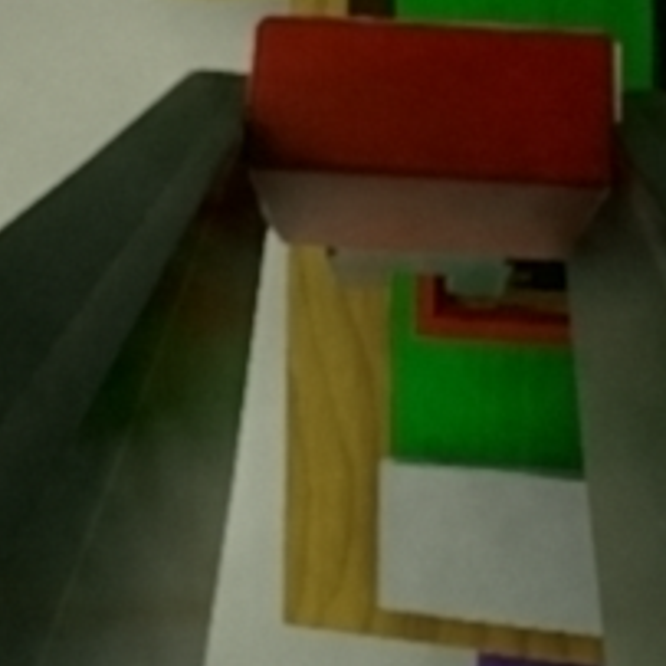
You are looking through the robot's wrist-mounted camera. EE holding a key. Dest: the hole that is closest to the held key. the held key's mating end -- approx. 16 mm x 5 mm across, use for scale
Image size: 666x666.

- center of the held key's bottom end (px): (417, 273)
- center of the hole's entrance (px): (519, 286)
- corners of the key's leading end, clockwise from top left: (345, 251), (492, 260), (491, 295), (343, 286)
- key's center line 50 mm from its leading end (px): (431, 106)
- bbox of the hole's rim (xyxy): [438, 251, 604, 322]
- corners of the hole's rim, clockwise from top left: (438, 251), (604, 258), (604, 322), (438, 313)
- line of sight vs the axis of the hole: 13 degrees
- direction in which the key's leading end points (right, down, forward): [0.01, 0.38, 0.92]

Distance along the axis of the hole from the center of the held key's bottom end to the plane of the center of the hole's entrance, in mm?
Hard to tell from nearly end-on: probably 7 to 21 mm. A side view would settle it.
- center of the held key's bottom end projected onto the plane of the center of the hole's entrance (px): (446, 258)

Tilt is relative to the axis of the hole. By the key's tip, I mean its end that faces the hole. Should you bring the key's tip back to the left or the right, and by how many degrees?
The right, 15°

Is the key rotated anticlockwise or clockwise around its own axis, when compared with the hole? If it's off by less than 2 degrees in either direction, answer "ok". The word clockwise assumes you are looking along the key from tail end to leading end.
ok

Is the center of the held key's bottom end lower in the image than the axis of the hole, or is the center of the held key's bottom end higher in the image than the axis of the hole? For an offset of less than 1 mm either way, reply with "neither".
higher

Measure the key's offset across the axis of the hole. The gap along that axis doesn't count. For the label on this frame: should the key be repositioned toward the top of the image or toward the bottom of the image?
Bottom

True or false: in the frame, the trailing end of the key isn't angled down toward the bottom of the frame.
True

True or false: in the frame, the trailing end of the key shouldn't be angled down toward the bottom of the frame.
False
